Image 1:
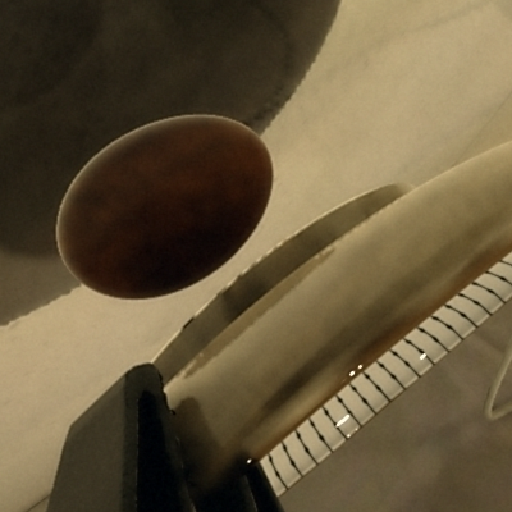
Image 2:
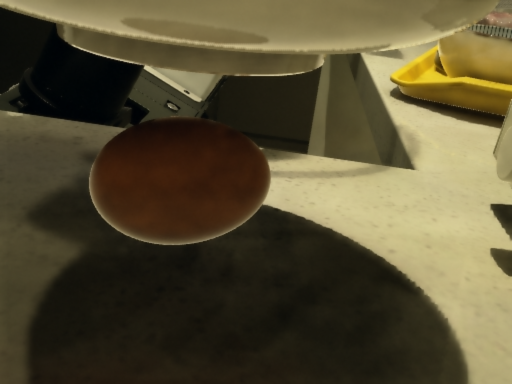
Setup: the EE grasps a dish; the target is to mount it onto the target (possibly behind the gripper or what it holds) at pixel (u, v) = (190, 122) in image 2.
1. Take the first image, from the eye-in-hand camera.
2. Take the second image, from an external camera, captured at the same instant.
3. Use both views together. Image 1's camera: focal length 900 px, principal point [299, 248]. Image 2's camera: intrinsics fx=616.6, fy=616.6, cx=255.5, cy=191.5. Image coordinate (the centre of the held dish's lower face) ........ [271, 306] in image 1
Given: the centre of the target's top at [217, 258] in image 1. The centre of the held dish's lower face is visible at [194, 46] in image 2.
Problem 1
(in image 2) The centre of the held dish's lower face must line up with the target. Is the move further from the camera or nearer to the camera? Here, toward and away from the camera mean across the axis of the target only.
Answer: nearer

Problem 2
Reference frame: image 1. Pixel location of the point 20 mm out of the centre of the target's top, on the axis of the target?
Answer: [267, 318]

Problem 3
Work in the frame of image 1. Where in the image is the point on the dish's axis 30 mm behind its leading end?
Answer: [355, 407]

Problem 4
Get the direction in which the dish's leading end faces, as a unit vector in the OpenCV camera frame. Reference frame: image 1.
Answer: [-0.63, -0.74, 0.22]

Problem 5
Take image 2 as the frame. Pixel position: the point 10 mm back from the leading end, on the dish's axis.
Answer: [197, 15]

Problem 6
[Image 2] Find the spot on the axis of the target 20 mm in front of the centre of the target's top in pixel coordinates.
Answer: [195, 61]

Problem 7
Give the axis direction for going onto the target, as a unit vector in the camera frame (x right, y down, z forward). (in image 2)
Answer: [-0.12, 0.92, 0.37]

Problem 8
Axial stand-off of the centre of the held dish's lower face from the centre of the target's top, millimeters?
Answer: 22 mm

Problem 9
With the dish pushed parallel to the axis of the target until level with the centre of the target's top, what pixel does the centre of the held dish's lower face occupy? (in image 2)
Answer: [189, 109]

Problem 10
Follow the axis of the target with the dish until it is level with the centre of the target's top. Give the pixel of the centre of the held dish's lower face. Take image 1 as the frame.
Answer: [213, 237]
